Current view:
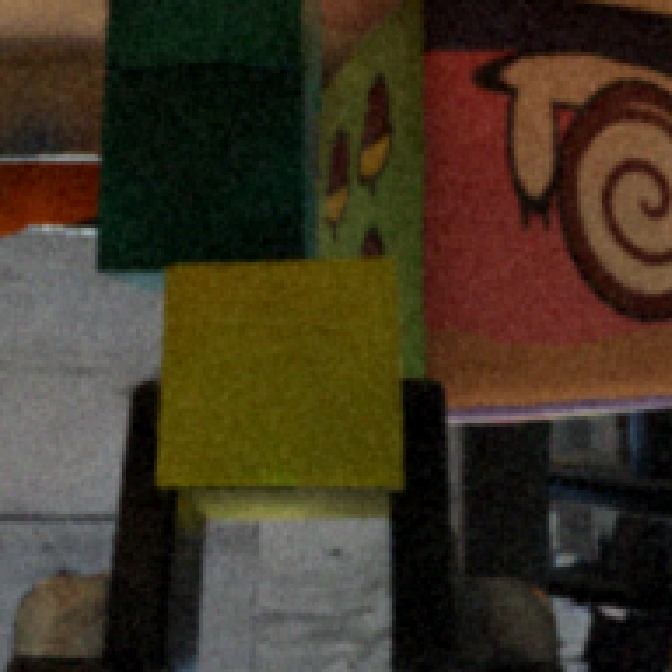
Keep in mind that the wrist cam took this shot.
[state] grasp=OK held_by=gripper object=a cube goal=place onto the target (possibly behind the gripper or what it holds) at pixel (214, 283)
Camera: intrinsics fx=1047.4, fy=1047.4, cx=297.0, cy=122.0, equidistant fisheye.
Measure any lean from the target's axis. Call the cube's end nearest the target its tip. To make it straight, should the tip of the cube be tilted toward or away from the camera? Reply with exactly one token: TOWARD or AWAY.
TOWARD

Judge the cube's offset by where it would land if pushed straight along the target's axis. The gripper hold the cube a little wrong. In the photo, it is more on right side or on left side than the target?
Right side

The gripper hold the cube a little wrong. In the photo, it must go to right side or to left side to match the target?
Left side

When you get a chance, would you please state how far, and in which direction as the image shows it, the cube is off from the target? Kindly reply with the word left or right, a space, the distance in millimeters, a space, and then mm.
right 11.2 mm

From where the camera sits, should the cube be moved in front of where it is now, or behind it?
behind

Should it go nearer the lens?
No

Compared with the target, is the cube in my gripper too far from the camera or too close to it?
It's too close to the camera.
